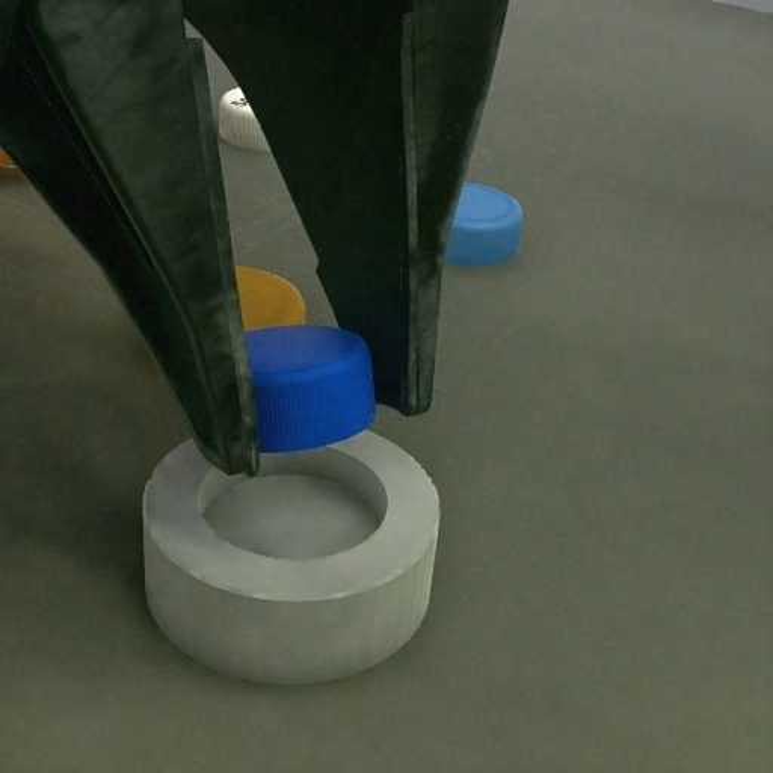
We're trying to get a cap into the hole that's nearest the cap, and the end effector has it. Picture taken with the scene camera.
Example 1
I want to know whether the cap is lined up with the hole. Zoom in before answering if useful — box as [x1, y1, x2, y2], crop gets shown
[40, 280, 410, 650]
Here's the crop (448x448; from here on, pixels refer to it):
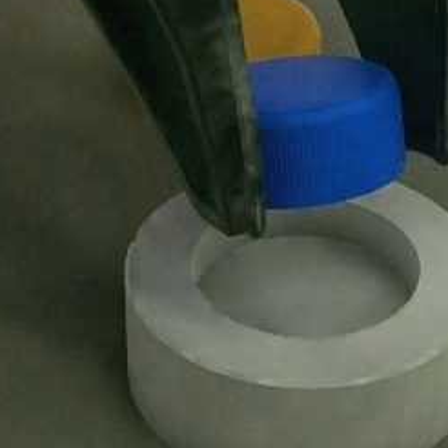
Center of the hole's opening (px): x=306, y=262
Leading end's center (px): x=301, y=168
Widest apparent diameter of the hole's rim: 229 px
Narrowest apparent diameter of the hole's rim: 141 px
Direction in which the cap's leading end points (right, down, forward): [0.06, 0.94, 0.33]
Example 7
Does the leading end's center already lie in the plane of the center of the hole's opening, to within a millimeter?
No
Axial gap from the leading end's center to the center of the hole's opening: 15.8 mm
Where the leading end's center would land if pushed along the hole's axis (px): x=297, y=253
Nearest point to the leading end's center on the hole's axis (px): x=310, y=177
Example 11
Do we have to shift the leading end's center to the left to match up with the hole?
No
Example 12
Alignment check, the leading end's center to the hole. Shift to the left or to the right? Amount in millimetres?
Right, 1.4 mm
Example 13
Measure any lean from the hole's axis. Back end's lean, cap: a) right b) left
b
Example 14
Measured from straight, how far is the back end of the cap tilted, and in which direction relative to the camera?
14°, away from the camera
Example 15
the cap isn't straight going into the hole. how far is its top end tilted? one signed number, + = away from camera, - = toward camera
+14°
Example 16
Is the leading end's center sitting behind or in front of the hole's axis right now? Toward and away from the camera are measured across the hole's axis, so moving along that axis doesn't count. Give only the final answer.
Behind
